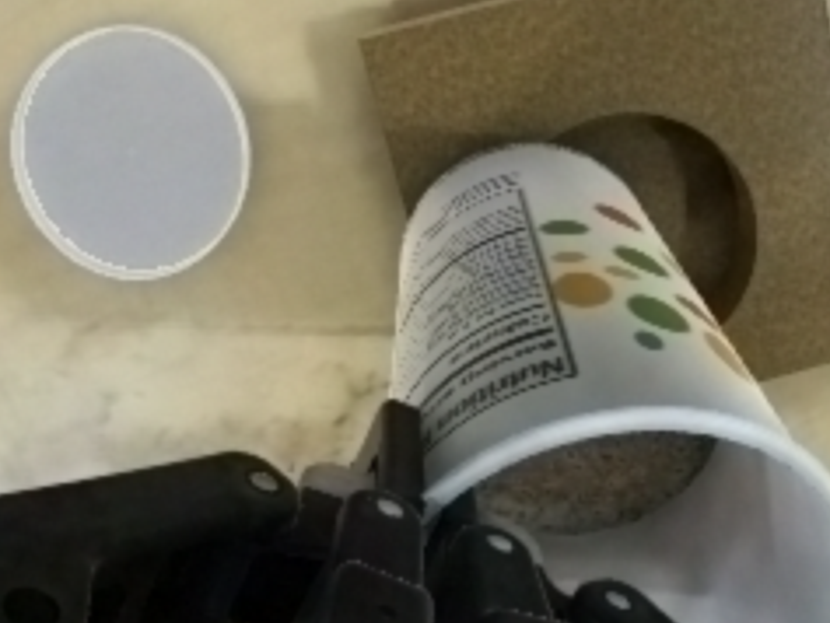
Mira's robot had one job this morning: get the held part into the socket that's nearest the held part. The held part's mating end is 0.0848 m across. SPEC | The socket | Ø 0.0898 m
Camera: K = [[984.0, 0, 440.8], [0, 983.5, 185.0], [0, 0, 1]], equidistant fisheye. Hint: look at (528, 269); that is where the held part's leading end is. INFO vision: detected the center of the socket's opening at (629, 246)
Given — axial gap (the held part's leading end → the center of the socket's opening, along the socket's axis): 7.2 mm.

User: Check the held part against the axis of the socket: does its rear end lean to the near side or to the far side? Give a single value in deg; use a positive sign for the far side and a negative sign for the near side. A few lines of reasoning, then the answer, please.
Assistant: Leading end at (528, 269)
50 mm back along its center line: (544, 334)
If it were straight, that would be at (534, 329)
The difference has a component of 8.1 px to the far side
At about 3.32 px/mm, that's 8.1 / 3.32 = 2.4 mm
Its rear end leans asin(2.4 / 50) = 3° that way, so its leading end points to the near side
So: 3

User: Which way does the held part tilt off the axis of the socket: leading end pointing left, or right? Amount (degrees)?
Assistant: 2 deg left

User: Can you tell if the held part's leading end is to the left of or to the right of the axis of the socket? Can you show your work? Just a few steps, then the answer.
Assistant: Leading end at (528, 269), socket at (629, 246)
Gap along the axis ≈ 7.2 mm
Pushed straight in, it lands at (527, 262)
Its miss has a component of 103.3 px left
Scale that way ≈ 3.02 px/mm
Offset = 103.3 / 3.02 = 34.2 mm
So: left

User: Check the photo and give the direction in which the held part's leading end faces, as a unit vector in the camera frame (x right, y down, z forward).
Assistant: [-0.01, -0.28, 0.96]

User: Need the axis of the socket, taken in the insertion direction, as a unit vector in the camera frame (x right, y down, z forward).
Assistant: [0.05, -0.25, 0.97]
